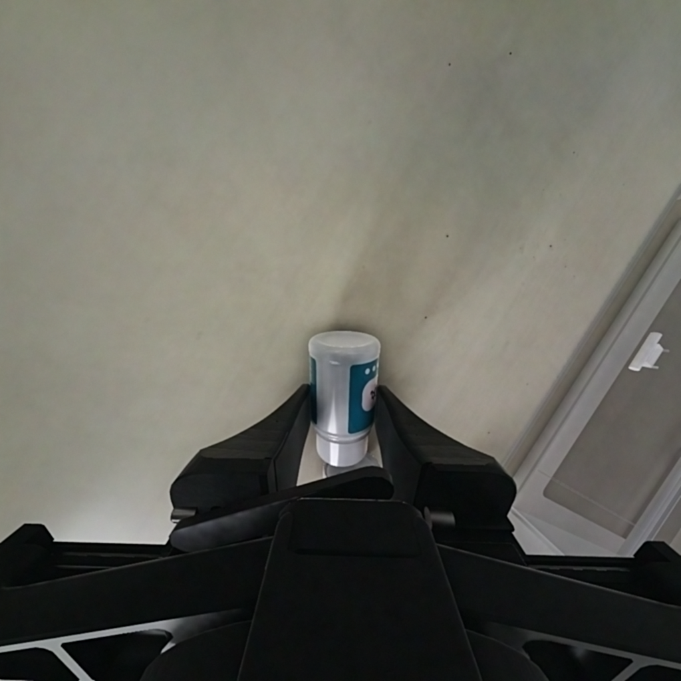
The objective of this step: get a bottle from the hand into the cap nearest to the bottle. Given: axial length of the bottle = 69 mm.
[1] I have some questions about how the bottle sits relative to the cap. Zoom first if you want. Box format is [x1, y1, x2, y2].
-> [240, 310, 490, 560]
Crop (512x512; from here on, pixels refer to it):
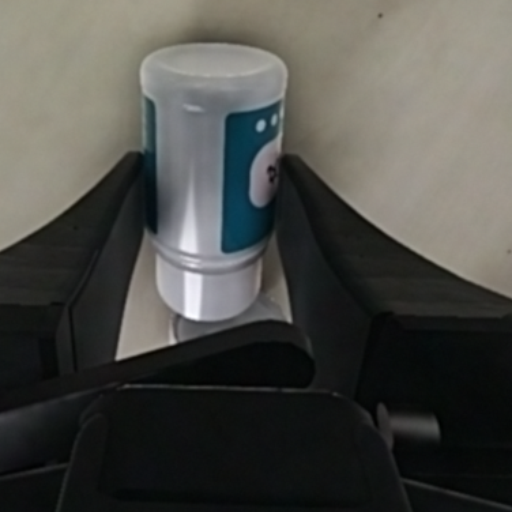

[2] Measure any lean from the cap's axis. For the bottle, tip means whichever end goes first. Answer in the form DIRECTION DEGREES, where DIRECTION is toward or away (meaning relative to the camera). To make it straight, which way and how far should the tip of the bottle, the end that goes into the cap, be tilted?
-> toward 7

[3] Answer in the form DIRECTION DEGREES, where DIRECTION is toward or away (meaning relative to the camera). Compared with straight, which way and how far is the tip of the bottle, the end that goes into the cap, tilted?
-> away 7

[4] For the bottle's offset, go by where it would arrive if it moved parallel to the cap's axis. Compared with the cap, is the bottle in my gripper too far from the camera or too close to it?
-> It's too far from the camera.

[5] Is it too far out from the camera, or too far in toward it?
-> Too far out from the camera, 1.4 mm.
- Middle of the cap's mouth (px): (229, 320)
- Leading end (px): (208, 276)
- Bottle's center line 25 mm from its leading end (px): (210, 204)
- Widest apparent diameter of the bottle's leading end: 103 px
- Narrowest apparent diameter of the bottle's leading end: 79 px
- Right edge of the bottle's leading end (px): (259, 279)
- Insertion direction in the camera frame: [-0.02, 0.99, 0.16]
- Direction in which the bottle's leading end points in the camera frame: [-0.02, 0.96, 0.27]
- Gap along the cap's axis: 13.3 mm
